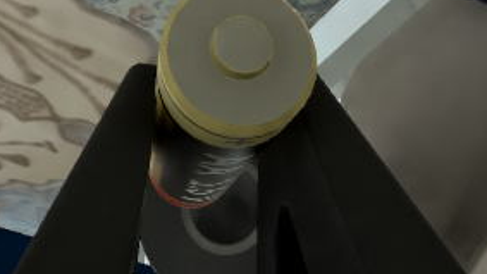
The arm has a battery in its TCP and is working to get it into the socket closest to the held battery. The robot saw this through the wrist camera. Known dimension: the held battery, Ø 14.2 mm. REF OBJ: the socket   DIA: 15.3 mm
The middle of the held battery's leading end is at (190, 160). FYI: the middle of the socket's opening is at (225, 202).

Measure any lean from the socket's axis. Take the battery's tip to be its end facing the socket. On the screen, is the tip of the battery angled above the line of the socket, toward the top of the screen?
Yes
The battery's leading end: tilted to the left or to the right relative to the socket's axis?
Left
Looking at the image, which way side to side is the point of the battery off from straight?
Left
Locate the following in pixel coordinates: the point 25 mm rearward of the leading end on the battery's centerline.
(208, 120)
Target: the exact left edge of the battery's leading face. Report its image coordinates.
(147, 159)
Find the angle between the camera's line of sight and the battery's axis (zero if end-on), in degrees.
11.8
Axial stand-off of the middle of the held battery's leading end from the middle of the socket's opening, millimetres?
Unclear when looking along the axis: probably 24 to 38 mm. A side view would settle it.
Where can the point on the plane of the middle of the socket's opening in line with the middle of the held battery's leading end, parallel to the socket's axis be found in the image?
(199, 200)
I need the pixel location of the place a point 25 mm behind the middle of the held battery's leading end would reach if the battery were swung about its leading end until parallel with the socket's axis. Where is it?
(179, 105)
